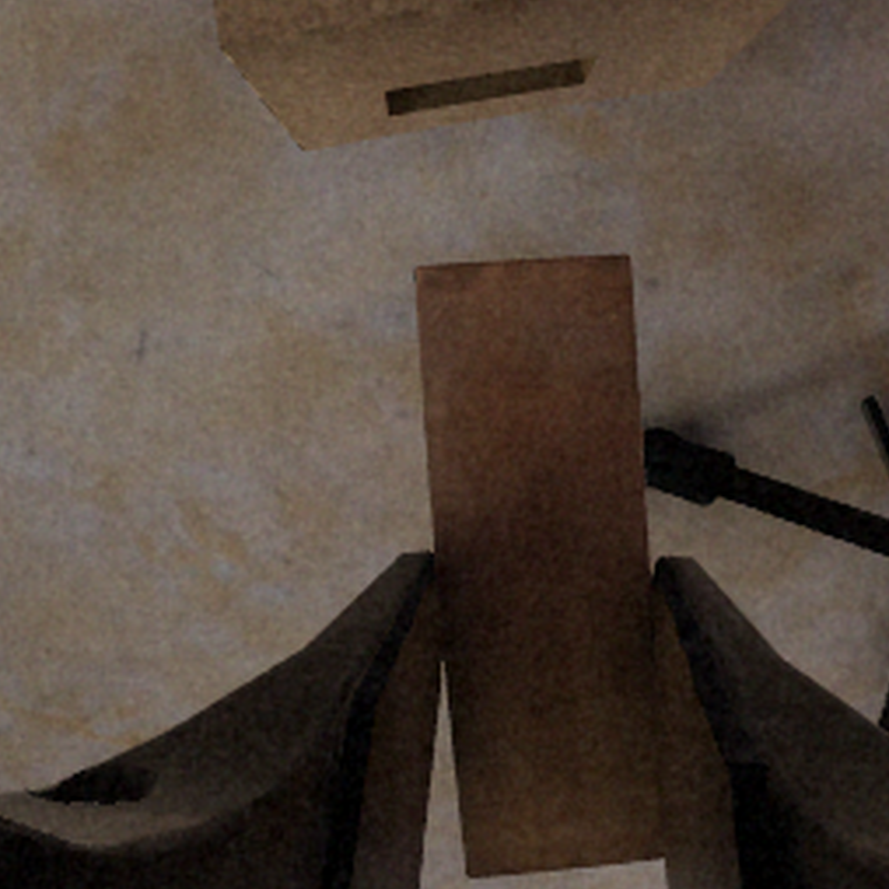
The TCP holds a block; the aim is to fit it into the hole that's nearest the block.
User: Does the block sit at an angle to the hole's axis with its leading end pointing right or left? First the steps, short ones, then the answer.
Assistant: Leading end at (519, 262)
50 mm back along its center line: (547, 663)
If it were straight, that would be at (593, 656)
The difference has a component of 46.4 px left
At about 7.94 px/mm, that's 46.4 / 7.94 = 5.8 mm
Its tail end leans asin(5.8 / 50) = 7° that way, so its leading end points right
Answer: right
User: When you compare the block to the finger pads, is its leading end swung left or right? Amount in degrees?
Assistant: 4 deg left
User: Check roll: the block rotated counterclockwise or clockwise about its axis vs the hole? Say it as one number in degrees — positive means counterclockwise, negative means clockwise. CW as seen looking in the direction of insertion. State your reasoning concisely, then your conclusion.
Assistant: Across its leading end, its midline runs from (415, 269) to (623, 256)
Matched to the hole, that would run from (415, 269) to (623, 256)
So it's rolled about 0°
Answer: 0
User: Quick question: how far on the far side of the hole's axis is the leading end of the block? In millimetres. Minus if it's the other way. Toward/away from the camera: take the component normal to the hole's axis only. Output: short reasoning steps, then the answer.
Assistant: Leading end at (519, 262), hole at (488, 87)
Gap along the axis ≈ 22.5 mm
Pushed straight in, it lands at (488, 84)
Its miss has a component of 2.6 px towards the camera
Scale that way ≈ 1.67 px/mm
Offset = 2.6 / 1.67 = 1.6 mm
Answer: -1.6
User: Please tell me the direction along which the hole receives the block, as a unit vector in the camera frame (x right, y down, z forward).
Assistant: [-0.18, -0.98, -0.05]
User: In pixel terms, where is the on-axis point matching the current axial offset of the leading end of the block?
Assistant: (520, 263)
